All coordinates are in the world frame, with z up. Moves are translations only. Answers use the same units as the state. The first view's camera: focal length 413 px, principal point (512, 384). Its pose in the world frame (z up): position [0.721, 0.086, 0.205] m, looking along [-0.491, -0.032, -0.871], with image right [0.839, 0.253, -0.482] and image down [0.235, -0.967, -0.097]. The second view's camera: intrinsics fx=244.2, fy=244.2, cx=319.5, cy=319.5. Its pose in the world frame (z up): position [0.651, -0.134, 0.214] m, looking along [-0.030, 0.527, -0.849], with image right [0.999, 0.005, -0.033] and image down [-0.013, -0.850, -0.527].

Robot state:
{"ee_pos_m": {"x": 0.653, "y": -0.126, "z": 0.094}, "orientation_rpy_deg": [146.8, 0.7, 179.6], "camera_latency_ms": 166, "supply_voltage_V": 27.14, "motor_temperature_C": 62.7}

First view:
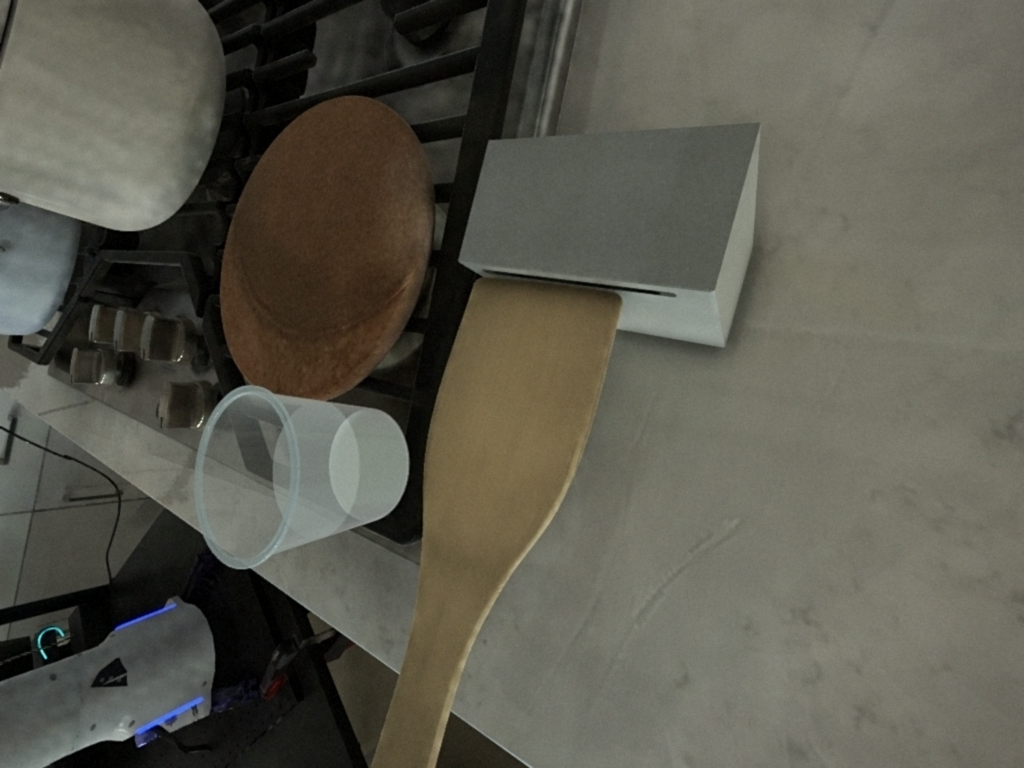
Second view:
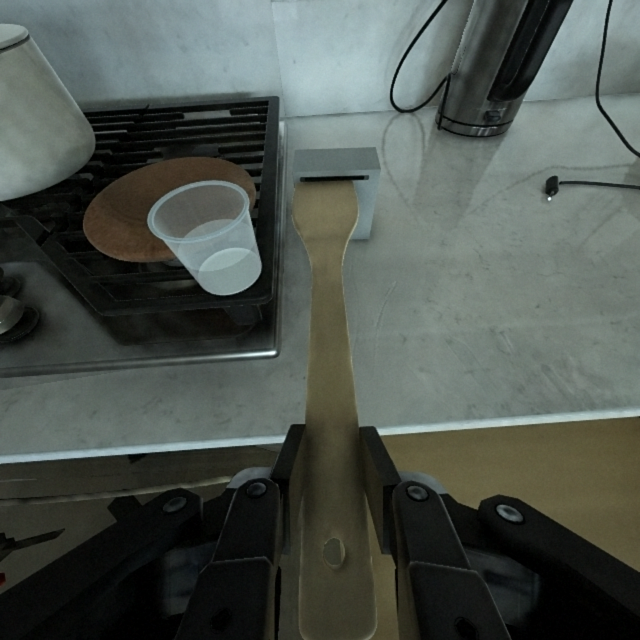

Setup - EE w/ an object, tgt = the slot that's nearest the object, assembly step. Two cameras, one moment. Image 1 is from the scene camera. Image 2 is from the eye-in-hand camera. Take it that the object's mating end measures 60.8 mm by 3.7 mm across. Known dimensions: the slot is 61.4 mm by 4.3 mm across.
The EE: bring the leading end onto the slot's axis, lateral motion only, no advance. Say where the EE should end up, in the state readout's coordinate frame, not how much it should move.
{"x": 0.664, "y": -0.126, "z": 0.097}
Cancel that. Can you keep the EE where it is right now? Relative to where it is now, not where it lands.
{"x": 0.000, "y": 0.000, "z": 0.000}
